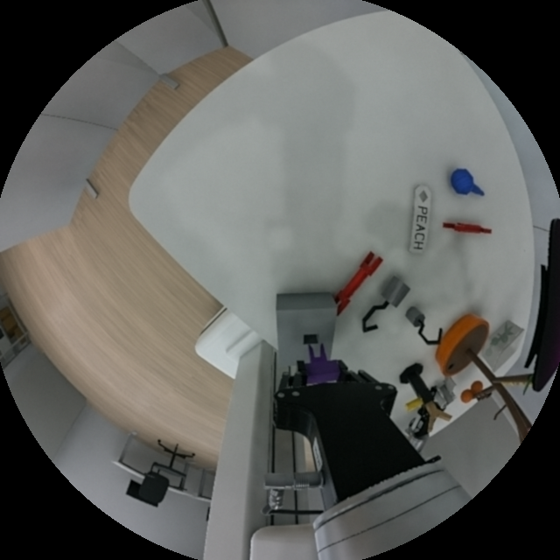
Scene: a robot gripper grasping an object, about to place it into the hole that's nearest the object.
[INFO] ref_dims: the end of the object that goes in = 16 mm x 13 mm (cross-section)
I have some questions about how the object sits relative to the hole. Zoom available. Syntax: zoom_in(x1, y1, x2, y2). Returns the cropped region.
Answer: zoom_in(270, 290, 370, 390)
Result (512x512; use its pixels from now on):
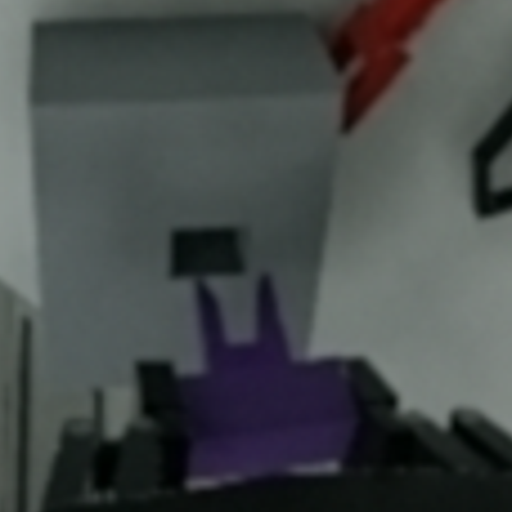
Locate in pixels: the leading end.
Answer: (232, 298)
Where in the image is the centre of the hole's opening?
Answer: (209, 252)
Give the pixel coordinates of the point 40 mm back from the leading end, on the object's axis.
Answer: (261, 437)
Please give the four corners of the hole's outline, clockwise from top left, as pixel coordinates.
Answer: (170, 229), (250, 224), (246, 274), (168, 279)
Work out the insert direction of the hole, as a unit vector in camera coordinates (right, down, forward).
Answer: [0.00, -0.38, 0.93]
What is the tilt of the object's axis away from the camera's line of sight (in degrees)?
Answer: 43 deg
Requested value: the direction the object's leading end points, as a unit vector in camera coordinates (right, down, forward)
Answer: [0.00, -0.38, 0.93]
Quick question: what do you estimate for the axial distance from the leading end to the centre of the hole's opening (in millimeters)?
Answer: 9 mm
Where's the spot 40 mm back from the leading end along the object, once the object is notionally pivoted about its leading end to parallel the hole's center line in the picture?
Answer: (262, 437)
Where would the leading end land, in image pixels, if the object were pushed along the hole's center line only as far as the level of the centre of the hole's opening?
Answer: (227, 272)
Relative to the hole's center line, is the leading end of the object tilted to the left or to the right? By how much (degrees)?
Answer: 0 deg
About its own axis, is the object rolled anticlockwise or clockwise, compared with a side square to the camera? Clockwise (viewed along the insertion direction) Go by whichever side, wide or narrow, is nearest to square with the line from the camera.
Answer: Clockwise
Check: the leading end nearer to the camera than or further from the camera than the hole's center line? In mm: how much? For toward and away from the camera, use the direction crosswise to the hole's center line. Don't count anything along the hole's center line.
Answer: Further, 7 mm
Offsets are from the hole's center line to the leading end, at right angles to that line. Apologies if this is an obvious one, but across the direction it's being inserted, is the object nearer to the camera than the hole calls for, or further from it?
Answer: further
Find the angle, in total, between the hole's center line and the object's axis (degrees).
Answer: 0 deg
